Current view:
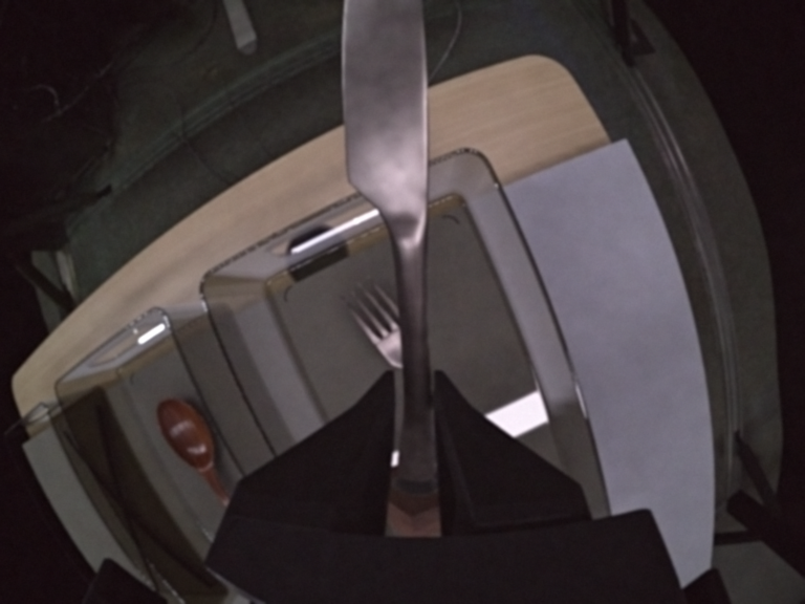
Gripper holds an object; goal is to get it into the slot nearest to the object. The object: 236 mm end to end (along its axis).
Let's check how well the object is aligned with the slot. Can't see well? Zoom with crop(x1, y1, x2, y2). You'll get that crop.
crop(340, 380, 480, 520)
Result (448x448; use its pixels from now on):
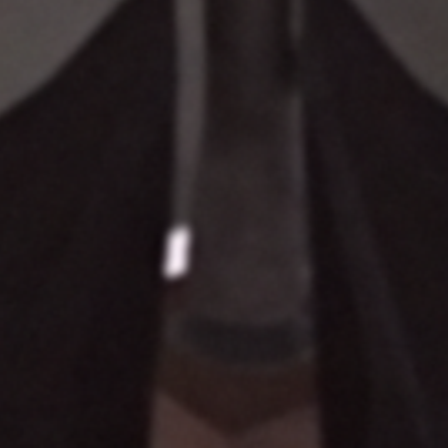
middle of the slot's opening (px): [243, 336]
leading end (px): [244, 319]
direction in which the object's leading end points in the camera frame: [0.05, 0.86, 0.51]
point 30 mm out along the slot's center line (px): [234, 248]
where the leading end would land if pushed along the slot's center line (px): [247, 352]
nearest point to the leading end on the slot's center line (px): [239, 303]
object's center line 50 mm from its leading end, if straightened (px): [227, 133]

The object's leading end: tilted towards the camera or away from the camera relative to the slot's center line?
towards

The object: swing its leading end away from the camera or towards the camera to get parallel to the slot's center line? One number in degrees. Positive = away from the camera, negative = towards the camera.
5

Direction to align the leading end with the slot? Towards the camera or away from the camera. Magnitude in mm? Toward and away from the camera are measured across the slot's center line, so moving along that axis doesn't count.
away, 2.9 mm

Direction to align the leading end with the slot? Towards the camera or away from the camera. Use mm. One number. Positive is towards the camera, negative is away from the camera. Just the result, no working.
-2.9
